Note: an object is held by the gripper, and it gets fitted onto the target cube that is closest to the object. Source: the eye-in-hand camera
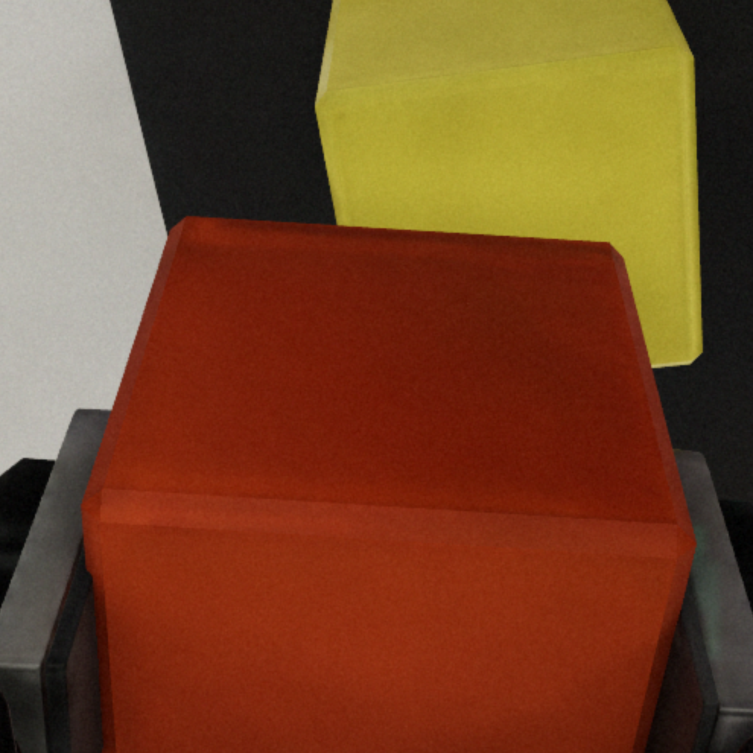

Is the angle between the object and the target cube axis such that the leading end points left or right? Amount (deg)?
0°
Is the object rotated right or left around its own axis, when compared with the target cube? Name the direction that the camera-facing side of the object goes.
right
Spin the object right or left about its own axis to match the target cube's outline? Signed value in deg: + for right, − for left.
-12
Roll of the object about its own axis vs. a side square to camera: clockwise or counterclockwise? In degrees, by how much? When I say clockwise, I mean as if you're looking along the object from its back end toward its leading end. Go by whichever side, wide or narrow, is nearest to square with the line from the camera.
clockwise, 2°
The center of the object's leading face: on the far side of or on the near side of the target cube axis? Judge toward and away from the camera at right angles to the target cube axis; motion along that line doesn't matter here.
far side
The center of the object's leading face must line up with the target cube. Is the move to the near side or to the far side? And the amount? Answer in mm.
near side, 2.9 mm
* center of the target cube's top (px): [519, 242]
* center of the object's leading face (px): [384, 403]
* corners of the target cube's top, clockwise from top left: [318, 104], [692, 54], [700, 366], [373, 401]
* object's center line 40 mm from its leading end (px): [375, 651]
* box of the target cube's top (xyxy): [318, 54, 700, 401]
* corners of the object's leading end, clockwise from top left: [175, 210], [620, 237], [562, 568], [184, 544]
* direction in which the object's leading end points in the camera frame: [0.04, -0.54, 0.84]
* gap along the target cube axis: 33.2 mm
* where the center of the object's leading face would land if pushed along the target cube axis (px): [389, 266]
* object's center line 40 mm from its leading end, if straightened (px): [375, 650]
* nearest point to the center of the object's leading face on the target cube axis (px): [537, 377]
